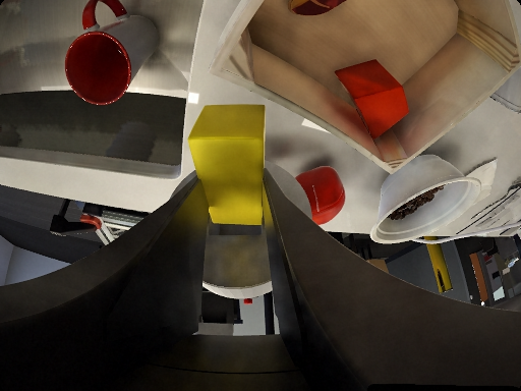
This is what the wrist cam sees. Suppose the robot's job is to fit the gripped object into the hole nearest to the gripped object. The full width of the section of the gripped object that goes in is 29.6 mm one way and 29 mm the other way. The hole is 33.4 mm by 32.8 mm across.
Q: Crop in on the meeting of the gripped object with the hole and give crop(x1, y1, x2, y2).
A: crop(160, 80, 350, 270)
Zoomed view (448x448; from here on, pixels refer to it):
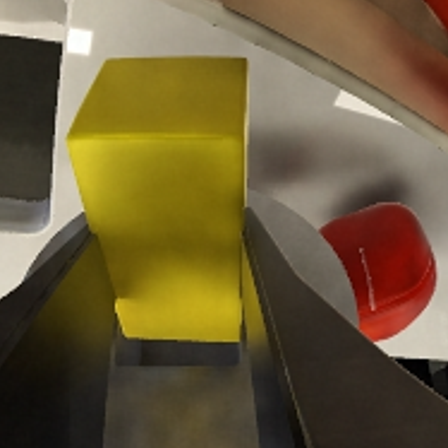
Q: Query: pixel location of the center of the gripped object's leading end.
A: [187, 293]
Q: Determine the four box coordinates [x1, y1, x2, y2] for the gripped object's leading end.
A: [124, 249, 245, 344]
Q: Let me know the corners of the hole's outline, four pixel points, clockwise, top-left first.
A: [124, 262], [238, 260], [242, 365], [113, 366]
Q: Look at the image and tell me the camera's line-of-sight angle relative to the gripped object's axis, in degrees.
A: 37
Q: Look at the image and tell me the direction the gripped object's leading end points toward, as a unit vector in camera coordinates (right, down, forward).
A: [0.01, 0.62, 0.78]
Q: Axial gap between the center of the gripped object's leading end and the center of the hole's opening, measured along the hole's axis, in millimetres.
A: 8.4 mm
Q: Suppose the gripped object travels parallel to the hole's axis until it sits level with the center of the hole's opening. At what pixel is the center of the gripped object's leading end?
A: [190, 309]
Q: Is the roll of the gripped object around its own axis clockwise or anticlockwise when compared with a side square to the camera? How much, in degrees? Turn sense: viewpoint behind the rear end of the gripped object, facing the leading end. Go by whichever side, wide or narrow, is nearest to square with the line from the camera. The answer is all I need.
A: 13° clockwise
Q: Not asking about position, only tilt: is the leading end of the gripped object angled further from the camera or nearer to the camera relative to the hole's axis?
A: nearer
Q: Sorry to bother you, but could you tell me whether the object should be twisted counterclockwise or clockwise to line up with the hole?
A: Counterclockwise
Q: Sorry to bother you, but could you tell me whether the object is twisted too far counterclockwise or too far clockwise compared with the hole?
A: Clockwise
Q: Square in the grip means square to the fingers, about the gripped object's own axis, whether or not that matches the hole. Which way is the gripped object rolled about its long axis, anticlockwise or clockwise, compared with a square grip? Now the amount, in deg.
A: 5° clockwise
